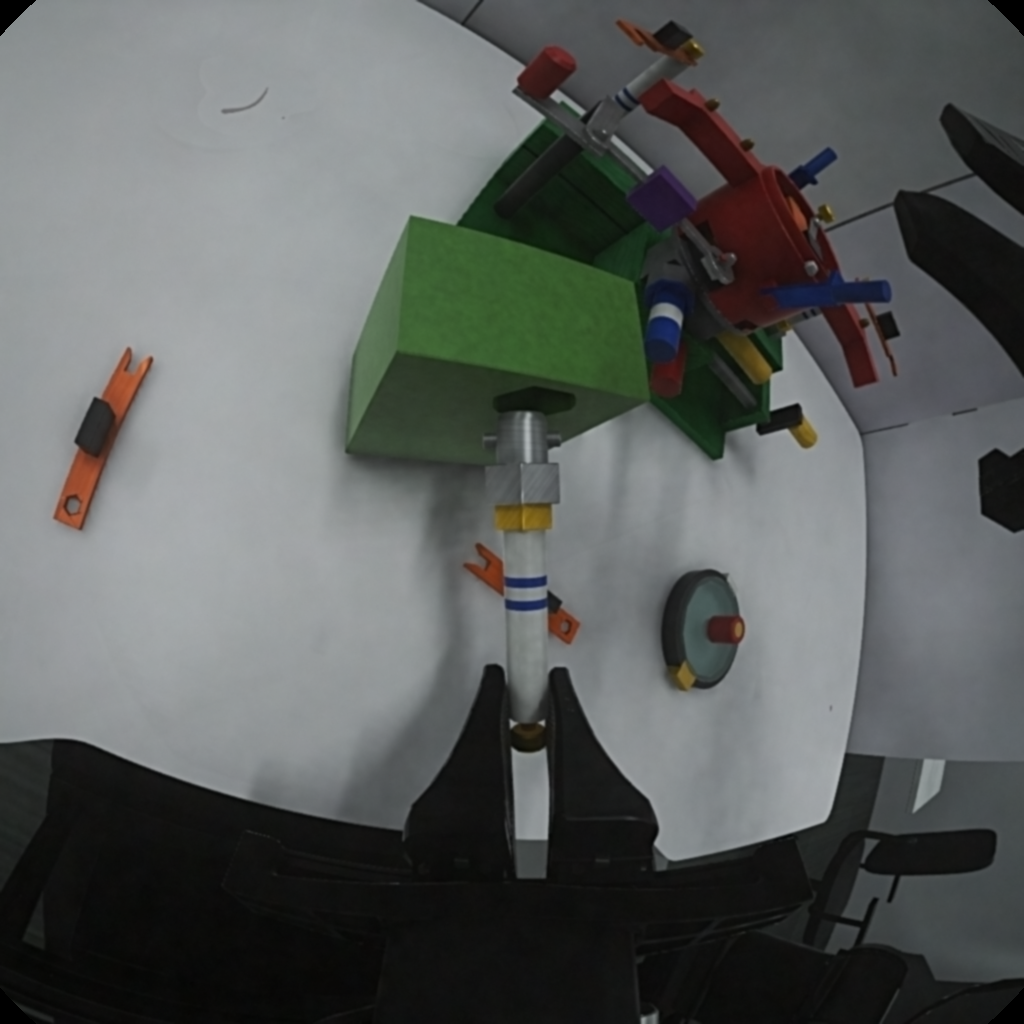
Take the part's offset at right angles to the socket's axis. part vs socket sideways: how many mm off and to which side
4 mm, left
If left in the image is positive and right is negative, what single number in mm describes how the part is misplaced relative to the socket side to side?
+4 mm
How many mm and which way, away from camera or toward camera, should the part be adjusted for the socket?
2 mm toward the camera.
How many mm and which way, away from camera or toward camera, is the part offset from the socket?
2 mm away from the camera.
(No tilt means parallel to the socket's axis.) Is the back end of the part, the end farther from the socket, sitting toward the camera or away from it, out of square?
Away from it
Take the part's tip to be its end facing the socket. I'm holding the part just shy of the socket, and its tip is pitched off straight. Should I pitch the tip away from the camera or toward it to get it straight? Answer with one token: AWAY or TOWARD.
AWAY
